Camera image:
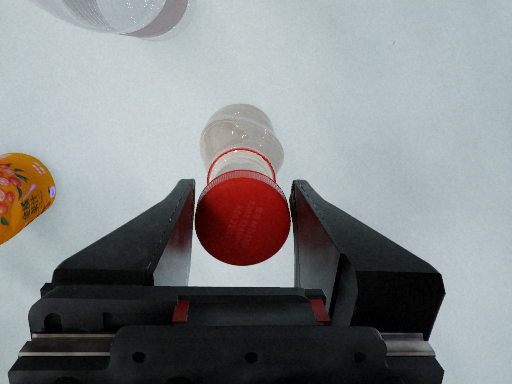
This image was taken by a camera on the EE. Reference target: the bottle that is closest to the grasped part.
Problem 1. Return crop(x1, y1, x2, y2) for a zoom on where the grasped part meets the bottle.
crop(150, 80, 330, 260)
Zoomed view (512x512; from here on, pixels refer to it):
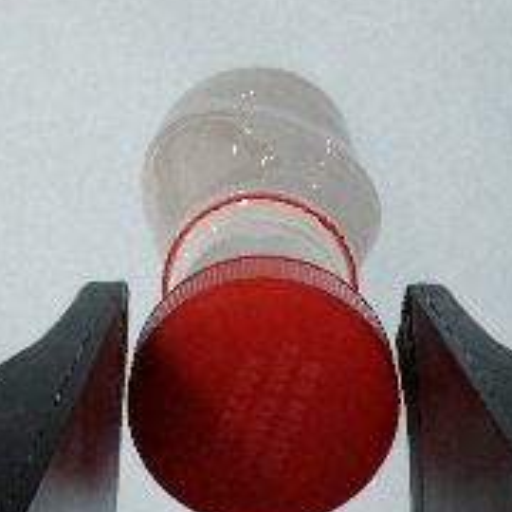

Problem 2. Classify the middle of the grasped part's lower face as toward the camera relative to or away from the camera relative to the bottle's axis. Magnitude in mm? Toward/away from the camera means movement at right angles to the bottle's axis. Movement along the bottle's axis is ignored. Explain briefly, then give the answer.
Leading end at (263, 380), bottle at (259, 309)
Gap along the axis ≈ 46.4 mm
Pushed straight on, it lands at (267, 281)
Its miss has a component of 28.2 px toward the camera
Scale that way ≈ 4.85 px/mm
Offset = 28.2 / 4.85 = 5.8 mm
So: Toward, 5.8 mm
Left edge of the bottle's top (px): (170, 305)
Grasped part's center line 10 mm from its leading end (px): (264, 407)
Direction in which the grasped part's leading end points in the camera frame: [-0.04, -0.34, 0.94]
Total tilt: 2°
